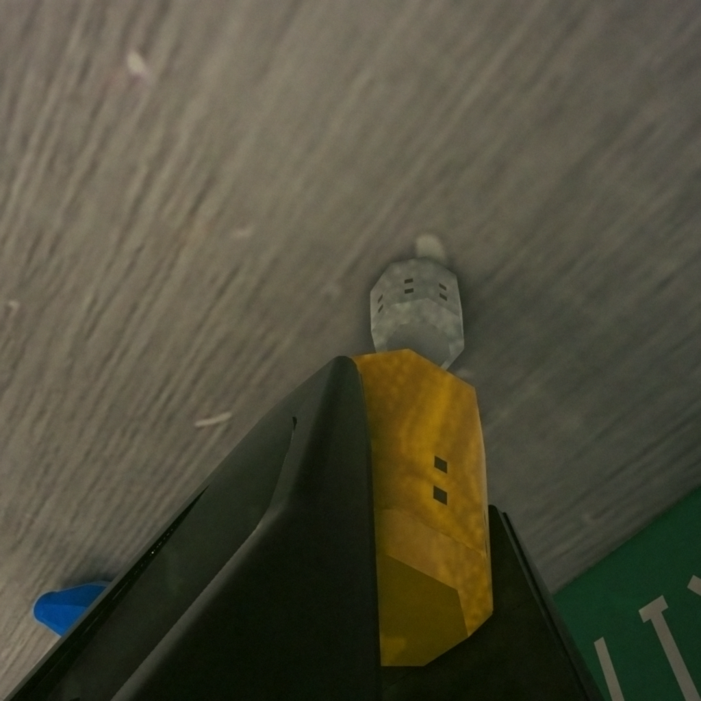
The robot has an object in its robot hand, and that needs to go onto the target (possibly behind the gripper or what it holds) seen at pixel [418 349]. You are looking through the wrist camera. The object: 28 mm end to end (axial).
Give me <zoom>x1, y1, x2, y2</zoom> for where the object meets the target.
<zoom>250, 260, 610, 620</zoom>
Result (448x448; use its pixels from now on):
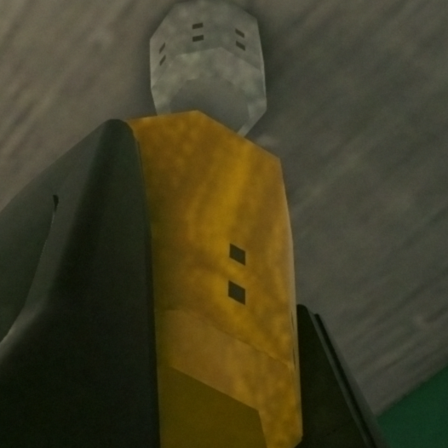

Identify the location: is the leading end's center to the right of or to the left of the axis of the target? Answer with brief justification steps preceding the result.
Leading end at (173, 206), target at (209, 110)
Gap along the axis ≈ 20.0 mm
Pushed straight on, it lands at (177, 118)
Its miss has a component of 32.3 px to the left
Scale that way ≈ 7.22 px/mm
Offset = 32.3 / 7.22 = 4.5 mm
Final answer: left

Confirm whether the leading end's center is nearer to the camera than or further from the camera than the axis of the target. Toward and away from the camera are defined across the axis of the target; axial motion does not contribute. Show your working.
Leading end at (173, 206), target at (209, 110)
Gap along the axis ≈ 20.0 mm
Pushed straight on, it lands at (177, 118)
Its miss has a component of 7.1 px further from the camera
Scale that way ≈ 6.22 px/mm
Offset = 7.1 / 6.22 = 1.1 mm
Final answer: further

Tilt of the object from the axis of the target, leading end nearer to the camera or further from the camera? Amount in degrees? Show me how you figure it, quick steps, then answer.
If it were straight, the object would be seen about 38° from end-on
It's seen about 41° from end-on
Its back end leans 41 - 38 = 3° further from the camera, so its leading end points nearer to the camera
Final answer: 3° nearer

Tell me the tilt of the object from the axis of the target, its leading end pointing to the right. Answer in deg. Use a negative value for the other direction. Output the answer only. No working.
+3

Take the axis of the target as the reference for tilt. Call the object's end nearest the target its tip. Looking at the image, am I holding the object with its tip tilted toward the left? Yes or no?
No
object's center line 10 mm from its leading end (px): (166, 272)
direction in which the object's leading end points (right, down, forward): [0.13, -0.54, 0.83]
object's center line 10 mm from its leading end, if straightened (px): (170, 269)
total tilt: 4°
